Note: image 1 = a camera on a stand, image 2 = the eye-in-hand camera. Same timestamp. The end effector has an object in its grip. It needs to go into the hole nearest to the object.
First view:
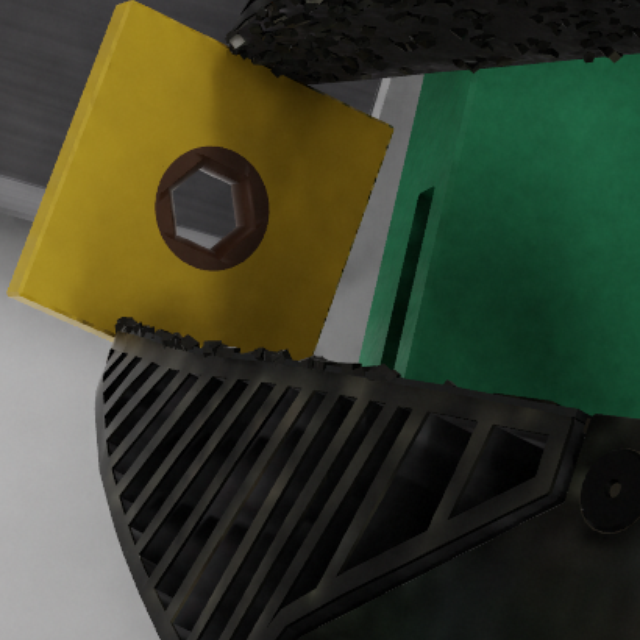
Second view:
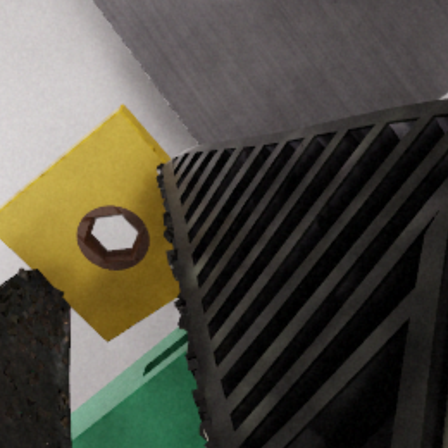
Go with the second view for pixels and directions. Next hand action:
Swing the object's rear end 10° further from the camera, pivoting on its leading end. Roll it 6° anticlockwise, as seen from its rear end. Shift the object 6.8 mm further from the camera. Then push it straight in.
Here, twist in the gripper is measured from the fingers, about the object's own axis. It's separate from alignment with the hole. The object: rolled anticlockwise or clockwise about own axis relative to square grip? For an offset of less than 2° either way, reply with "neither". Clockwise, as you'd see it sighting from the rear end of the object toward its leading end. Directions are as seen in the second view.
neither
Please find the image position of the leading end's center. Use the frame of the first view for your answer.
(336, 270)
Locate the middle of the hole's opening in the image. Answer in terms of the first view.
(394, 332)
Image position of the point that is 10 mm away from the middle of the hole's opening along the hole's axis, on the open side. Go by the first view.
(294, 301)
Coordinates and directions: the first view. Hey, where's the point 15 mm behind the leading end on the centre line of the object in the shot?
(194, 205)
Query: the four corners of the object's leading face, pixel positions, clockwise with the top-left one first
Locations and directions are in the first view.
(378, 130), (396, 127), (293, 415), (275, 415)
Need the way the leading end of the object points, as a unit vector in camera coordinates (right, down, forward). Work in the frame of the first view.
[0.88, 0.39, 0.28]
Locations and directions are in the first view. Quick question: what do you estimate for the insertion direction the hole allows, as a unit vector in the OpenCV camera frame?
[0.95, 0.29, 0.14]
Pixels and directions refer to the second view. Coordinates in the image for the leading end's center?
(173, 295)
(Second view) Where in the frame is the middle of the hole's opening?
(203, 324)
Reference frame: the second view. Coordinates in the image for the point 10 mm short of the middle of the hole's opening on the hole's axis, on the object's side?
(163, 283)
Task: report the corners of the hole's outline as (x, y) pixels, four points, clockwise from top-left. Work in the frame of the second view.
(145, 366), (267, 268), (268, 277), (142, 377)
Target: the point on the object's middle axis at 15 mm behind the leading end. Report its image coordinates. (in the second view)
(110, 228)
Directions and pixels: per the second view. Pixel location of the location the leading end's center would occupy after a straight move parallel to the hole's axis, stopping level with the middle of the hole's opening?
(211, 334)
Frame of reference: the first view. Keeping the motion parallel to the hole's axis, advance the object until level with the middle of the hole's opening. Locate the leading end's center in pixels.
(426, 299)
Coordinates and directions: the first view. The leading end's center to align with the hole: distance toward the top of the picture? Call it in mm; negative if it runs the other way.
-3.8
